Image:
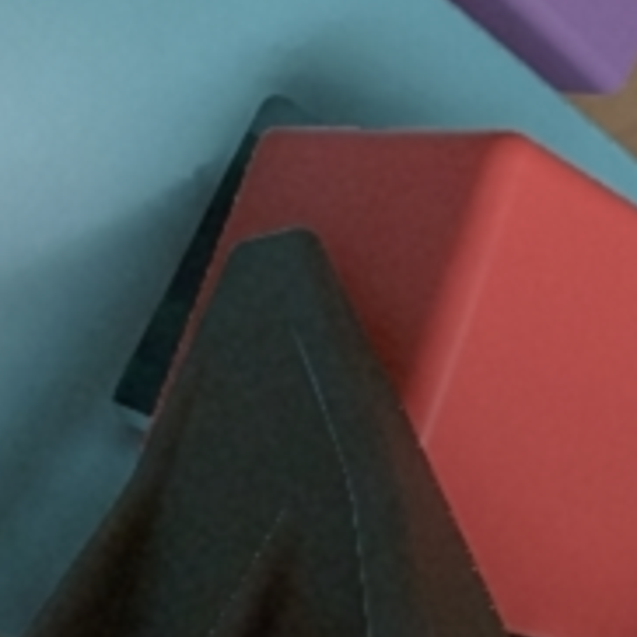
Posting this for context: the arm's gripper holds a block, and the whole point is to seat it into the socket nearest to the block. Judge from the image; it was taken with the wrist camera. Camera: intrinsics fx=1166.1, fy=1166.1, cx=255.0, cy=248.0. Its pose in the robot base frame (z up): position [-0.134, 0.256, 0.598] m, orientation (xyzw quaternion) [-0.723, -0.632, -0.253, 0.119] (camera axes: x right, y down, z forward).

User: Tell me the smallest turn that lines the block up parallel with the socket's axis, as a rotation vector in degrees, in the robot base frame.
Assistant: [1, 3, 0]
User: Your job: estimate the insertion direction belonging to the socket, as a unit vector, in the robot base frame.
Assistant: [0.00, 0.00, -1.00]
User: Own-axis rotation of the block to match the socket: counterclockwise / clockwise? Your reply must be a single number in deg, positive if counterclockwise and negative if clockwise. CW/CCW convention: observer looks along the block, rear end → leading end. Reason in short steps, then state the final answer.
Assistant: Across its leading end, its midline runs from (269, 506) to (385, 190)
Matched to the socket, that would run from (258, 501) to (395, 196)
So it's rolled about 5° counterclockwise
=> -5
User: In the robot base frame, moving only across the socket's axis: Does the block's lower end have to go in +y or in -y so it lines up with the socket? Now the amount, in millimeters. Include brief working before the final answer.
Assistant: Move down in the image ≈ -2.5 mm, along [0.88, -0.48, 0.00]
Move away from the camera ≈ -0.1 mm, along [0.48, 0.88, 0.00]
y: -2.5 × -0.48 + -0.1 × 0.88 = 1.1 mm
=> +y, 1.1 mm
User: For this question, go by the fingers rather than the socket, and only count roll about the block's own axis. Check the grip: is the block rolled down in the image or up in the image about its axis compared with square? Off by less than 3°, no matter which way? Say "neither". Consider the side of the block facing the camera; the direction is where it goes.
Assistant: neither
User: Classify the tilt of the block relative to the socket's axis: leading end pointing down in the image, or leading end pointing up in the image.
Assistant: down
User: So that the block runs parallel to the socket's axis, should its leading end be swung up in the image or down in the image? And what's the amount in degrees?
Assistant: up, 3°
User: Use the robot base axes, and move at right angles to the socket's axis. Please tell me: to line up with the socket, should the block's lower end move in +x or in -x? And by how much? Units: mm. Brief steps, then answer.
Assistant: Move down in the image ≈ -2.5 mm, along [0.88, -0.48, 0.00]
Move away from the camera ≈ -0.1 mm, along [0.48, 0.88, 0.00]
x: -2.5 × 0.88 + -0.1 × 0.48 = -2.2 mm
=> -x, 2.2 mm
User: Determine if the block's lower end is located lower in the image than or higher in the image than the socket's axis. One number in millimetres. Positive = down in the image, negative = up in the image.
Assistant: 2.5
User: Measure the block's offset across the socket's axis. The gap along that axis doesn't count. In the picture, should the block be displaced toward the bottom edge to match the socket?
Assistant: No
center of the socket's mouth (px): (318, 319)
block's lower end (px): (328, 345)
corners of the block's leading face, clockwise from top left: (258, 121), (495, 249), (391, 544), (128, 461)
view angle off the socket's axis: 36°
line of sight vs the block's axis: 37°
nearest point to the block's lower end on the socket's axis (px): (335, 325)
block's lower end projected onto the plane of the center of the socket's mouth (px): (311, 338)
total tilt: 3°
